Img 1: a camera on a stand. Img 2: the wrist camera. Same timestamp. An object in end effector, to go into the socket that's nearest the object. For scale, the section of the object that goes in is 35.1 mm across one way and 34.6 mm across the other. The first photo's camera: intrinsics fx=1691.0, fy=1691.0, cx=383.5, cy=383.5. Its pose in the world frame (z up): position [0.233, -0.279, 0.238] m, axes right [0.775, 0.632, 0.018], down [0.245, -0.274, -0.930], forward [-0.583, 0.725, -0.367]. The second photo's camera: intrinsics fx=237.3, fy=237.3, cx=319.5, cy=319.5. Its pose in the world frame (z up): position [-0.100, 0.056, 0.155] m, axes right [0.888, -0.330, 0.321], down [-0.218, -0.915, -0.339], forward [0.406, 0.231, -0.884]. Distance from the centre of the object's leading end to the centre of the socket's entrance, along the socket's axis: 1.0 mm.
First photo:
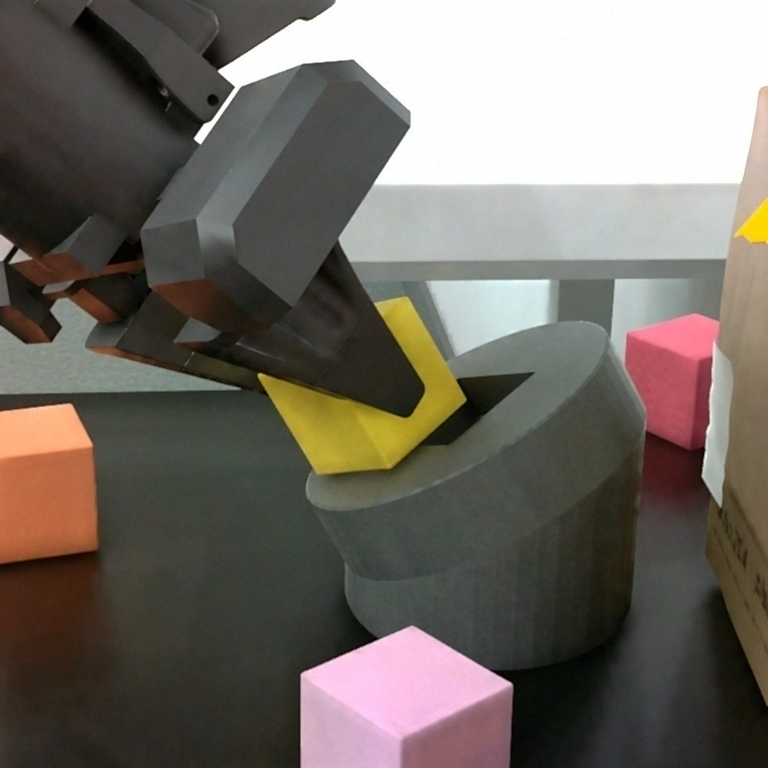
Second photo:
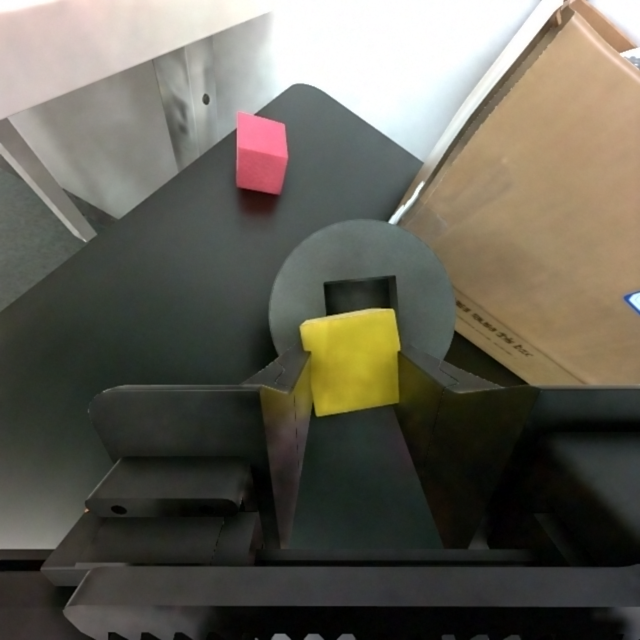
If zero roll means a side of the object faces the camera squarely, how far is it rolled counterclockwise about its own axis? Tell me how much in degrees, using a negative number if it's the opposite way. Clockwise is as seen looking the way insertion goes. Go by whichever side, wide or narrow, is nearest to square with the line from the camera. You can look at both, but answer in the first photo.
+34

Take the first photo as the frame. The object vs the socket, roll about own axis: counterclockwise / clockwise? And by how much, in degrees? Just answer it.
5° counterclockwise

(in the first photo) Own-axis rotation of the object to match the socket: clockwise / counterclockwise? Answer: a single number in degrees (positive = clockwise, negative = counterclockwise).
+5

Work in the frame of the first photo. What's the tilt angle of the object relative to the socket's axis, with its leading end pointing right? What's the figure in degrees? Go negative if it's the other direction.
+1

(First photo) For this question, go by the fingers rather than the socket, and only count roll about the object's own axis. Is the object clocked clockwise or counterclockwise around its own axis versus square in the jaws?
Counterclockwise

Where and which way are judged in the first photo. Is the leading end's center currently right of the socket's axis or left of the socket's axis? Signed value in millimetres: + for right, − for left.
-19.3

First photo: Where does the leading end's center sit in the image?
[392, 439]

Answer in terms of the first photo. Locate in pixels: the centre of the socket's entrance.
[453, 409]

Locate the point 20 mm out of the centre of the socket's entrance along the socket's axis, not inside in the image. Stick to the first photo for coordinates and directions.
[420, 350]

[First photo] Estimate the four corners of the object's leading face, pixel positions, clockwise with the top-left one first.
[318, 478], [393, 410], [468, 400], [391, 470]

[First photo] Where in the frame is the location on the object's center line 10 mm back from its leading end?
[375, 410]

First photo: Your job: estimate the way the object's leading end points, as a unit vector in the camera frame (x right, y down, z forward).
[0.49, 0.83, 0.27]

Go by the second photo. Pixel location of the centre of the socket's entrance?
[362, 314]

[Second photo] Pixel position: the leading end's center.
[344, 347]

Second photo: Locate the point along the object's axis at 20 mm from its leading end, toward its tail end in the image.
[349, 355]

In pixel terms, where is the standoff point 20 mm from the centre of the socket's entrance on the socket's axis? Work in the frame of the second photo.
[370, 314]

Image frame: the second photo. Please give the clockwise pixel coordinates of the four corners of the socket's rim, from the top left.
[322, 281], [395, 274], [401, 346], [329, 353]

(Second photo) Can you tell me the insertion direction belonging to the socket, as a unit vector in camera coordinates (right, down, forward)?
[0.00, -0.04, 1.00]

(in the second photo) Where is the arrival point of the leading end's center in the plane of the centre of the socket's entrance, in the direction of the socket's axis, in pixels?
[344, 347]

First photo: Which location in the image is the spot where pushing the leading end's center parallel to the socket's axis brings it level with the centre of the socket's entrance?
[394, 442]

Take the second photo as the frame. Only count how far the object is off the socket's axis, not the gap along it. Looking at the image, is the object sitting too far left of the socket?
Yes
